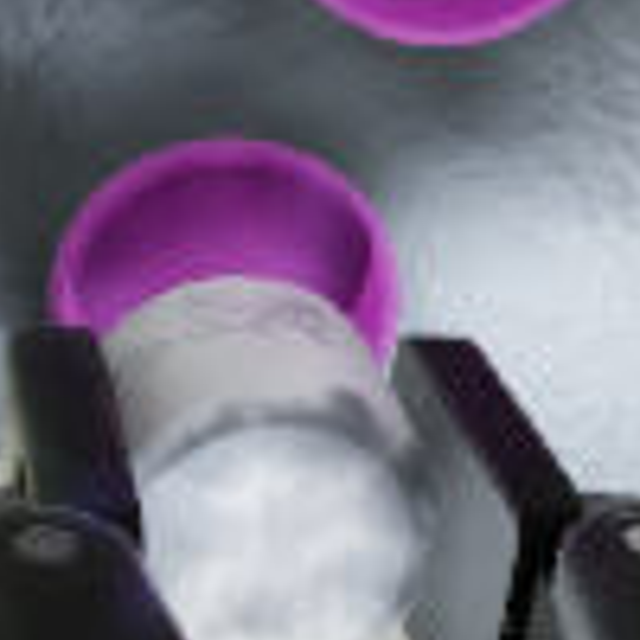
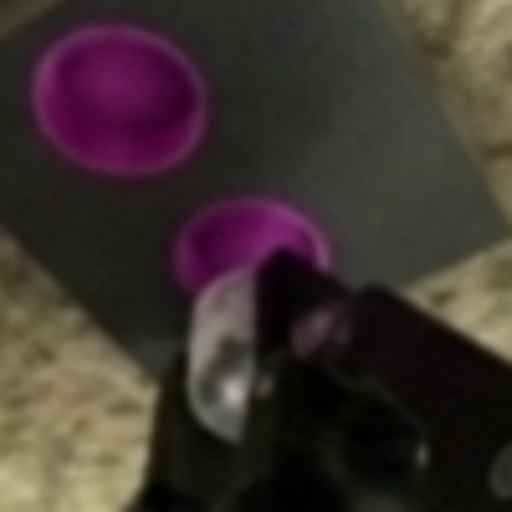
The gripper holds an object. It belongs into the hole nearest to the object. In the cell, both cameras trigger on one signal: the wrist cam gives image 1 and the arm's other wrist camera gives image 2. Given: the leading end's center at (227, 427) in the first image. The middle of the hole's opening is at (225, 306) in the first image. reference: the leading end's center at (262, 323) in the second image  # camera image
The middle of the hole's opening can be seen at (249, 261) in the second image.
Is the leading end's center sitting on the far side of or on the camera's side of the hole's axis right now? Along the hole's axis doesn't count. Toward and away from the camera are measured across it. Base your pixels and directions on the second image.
far side

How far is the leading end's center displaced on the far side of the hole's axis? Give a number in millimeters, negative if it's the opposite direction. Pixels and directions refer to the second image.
2.6

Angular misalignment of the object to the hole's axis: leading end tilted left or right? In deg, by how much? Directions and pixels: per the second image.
3° left

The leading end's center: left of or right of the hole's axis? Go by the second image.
right

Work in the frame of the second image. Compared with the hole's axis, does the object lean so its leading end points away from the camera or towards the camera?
away
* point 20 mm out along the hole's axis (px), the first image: (237, 402)
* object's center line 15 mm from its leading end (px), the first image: (255, 511)
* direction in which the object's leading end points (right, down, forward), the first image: [0.02, -0.37, 0.93]
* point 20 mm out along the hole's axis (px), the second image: (245, 325)
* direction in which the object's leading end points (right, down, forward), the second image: [-0.04, -0.50, 0.86]
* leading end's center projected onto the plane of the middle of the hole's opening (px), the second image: (265, 272)
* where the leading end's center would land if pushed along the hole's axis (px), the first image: (219, 348)
